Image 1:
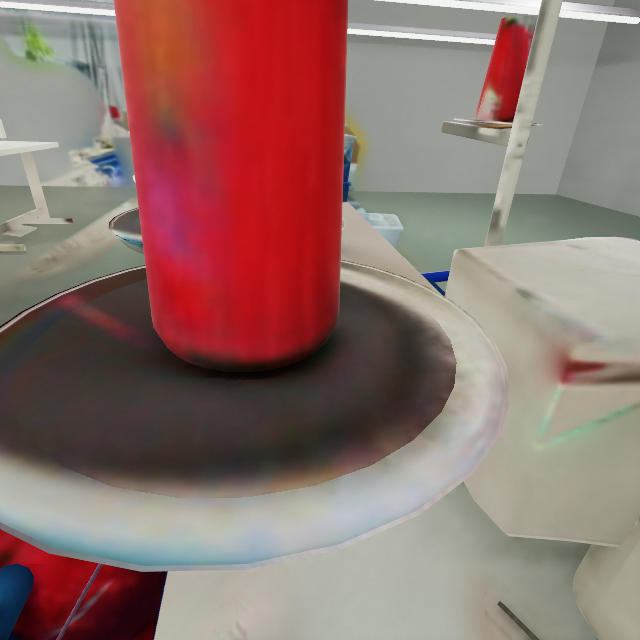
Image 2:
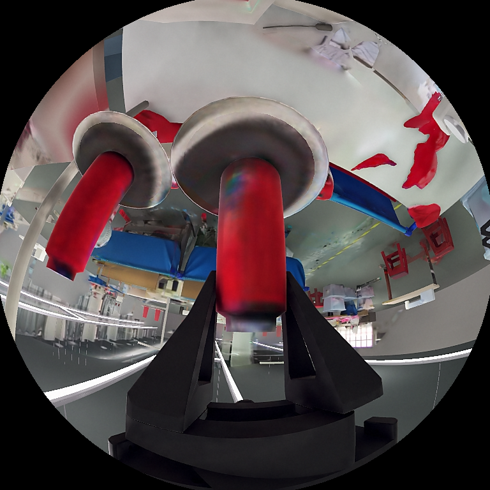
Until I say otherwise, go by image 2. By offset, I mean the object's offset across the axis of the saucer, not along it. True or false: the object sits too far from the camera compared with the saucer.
True
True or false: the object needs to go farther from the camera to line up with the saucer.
False
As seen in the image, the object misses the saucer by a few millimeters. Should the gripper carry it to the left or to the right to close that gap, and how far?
To the left, 2.6 mm
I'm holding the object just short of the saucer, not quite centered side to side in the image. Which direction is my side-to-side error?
Rightward.
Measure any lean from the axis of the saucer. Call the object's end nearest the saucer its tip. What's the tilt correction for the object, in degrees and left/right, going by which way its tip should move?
4.0° right
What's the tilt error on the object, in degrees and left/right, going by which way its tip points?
4.0° left
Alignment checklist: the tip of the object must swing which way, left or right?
right
